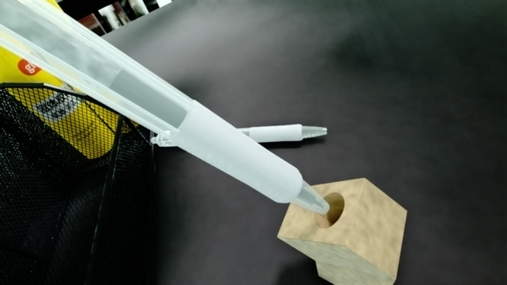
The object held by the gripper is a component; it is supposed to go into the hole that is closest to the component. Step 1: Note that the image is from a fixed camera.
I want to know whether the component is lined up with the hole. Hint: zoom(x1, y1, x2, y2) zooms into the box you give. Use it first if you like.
zoom(230, 120, 390, 280)
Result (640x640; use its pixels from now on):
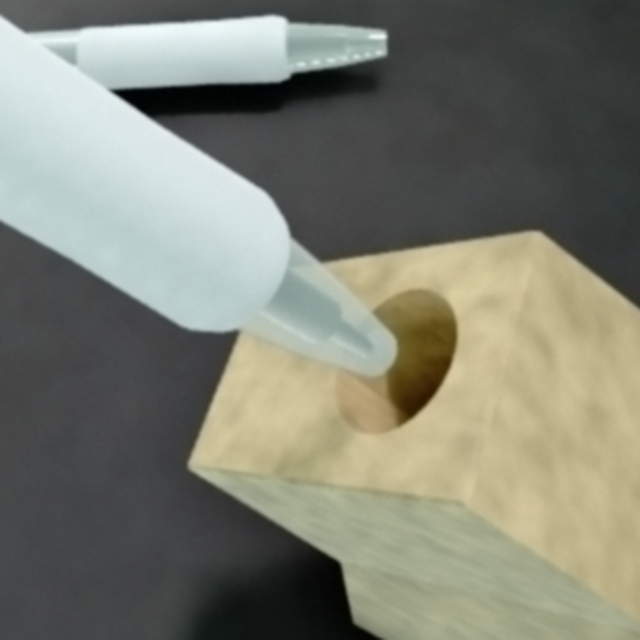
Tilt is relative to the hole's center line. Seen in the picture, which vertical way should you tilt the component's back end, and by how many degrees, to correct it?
Up, 2°
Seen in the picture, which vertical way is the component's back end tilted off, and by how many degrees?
Down, 2°
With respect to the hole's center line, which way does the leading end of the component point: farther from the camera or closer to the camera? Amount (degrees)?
11° farther
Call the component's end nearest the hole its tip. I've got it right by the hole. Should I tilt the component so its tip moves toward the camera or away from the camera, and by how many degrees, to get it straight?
Tip toward the camera, 11°
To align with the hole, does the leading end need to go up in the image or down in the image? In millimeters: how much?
0 mm
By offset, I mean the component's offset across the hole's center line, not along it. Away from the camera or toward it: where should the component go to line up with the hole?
Away from it
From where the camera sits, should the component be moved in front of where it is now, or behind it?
behind
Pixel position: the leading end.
(375, 352)
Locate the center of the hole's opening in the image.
(393, 359)
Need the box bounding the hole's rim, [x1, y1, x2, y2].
[335, 288, 457, 435]
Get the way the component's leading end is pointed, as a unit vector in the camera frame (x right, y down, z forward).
[0.75, 0.50, 0.44]
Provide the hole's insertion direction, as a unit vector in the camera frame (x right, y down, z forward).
[0.79, 0.56, 0.25]
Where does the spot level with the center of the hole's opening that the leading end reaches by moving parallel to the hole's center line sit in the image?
(394, 365)
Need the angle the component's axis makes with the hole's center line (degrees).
12
